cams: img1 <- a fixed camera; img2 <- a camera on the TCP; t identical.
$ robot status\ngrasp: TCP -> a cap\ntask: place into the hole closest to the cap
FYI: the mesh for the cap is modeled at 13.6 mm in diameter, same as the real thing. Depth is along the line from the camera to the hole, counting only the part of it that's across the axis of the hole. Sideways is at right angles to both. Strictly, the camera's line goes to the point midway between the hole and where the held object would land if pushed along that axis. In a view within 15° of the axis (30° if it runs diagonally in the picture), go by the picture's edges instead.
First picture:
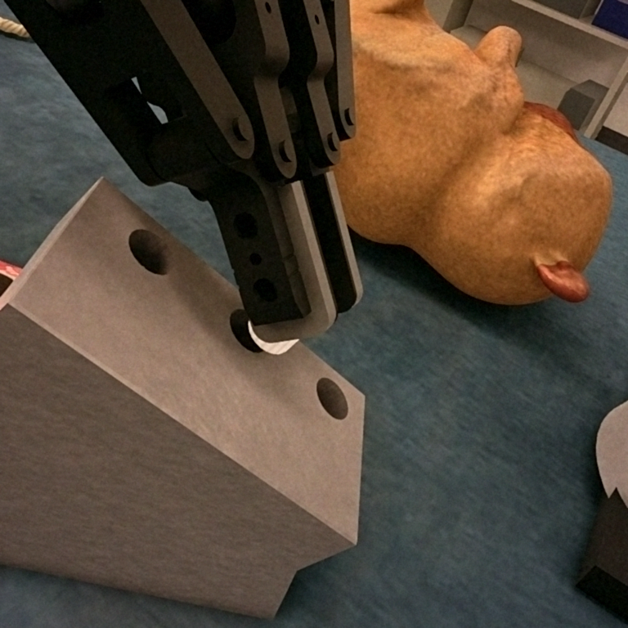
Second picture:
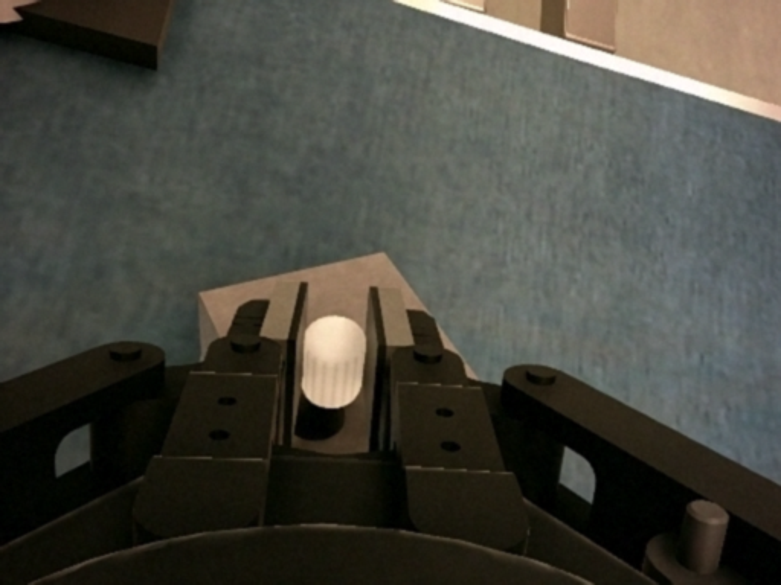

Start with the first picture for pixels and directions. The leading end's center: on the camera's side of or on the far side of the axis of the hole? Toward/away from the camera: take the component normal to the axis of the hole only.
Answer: camera's side
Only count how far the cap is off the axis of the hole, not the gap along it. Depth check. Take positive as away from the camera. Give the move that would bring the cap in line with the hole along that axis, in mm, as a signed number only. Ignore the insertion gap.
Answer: +3.3
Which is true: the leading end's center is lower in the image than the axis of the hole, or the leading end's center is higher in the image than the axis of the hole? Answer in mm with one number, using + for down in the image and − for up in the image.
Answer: 4.1
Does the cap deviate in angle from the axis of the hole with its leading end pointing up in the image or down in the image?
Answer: down
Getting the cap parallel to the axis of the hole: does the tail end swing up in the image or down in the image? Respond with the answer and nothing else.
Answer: down
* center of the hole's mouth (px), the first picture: (248, 330)
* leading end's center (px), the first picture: (265, 336)
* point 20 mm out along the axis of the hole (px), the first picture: (297, 295)
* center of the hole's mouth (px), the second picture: (314, 415)
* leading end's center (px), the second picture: (330, 386)
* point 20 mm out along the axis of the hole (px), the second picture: (318, 354)
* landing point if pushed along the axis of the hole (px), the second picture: (329, 403)
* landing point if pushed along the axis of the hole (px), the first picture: (251, 346)
